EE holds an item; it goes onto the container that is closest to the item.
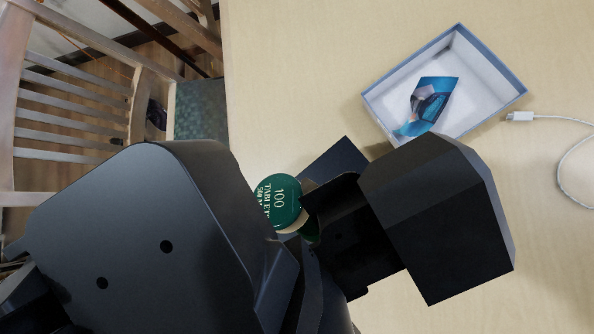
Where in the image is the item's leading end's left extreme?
[262, 206]
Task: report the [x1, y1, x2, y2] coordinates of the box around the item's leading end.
[262, 180, 311, 233]
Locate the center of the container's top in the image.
[310, 217]
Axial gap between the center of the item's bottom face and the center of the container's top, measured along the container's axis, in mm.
Can't tell exactly when looking along the axis: probably 17 to 41 mm. A look from the side would settle it.
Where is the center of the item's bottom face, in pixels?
[286, 205]
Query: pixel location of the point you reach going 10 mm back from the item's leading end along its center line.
[280, 202]
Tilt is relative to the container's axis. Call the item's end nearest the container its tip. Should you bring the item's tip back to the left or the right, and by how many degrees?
The left, 7°
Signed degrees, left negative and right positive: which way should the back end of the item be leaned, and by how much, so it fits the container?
+7°
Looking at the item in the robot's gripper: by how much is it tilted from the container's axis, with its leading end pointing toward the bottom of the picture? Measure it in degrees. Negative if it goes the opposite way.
14
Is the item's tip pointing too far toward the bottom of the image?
Yes
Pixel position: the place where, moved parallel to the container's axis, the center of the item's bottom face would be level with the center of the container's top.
[297, 205]
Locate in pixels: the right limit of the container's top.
[328, 217]
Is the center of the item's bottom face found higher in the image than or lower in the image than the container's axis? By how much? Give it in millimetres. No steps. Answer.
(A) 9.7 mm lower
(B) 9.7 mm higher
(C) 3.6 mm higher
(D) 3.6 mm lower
B
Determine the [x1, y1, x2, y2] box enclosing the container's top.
[292, 198, 328, 236]
